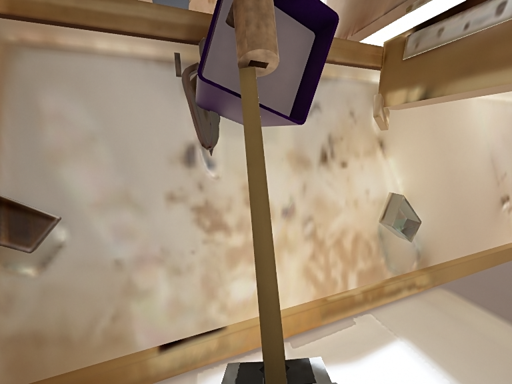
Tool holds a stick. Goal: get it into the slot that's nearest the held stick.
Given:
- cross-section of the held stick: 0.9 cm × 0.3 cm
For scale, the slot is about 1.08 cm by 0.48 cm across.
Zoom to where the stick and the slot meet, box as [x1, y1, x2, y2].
[200, 30, 300, 130]
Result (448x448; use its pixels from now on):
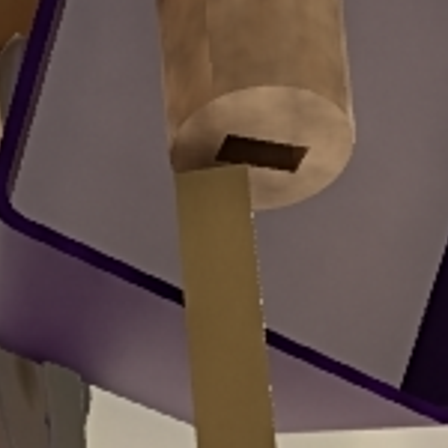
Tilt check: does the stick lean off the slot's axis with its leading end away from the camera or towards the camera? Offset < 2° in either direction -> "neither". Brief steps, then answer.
If it were straight, the stick would be seen about 56° from end-on
It's seen about 47° from end-on
Its tail end leans 56 - 47 = 9° towards the camera, so its leading end points away from the camera
Answer: away
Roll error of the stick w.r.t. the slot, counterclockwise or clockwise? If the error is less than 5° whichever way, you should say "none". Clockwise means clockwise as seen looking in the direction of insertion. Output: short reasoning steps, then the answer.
Across its leading end, its midline runs from x=175, y=183 to x=248, y=172
Matched to the slot, that would run from x=176, y=171 to x=246, y=184
So it's rolled about 24° counterclockwise
Answer: counterclockwise
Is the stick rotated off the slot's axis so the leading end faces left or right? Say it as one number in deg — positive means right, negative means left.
-1
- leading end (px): x=211, y=177
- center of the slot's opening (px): x=262, y=154
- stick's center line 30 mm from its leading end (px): x=232, y=394
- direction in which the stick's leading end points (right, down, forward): [-0.09, -0.97, 0.23]
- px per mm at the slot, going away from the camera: 5.4
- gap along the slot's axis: 2.4 mm
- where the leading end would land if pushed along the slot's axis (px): x=210, y=159
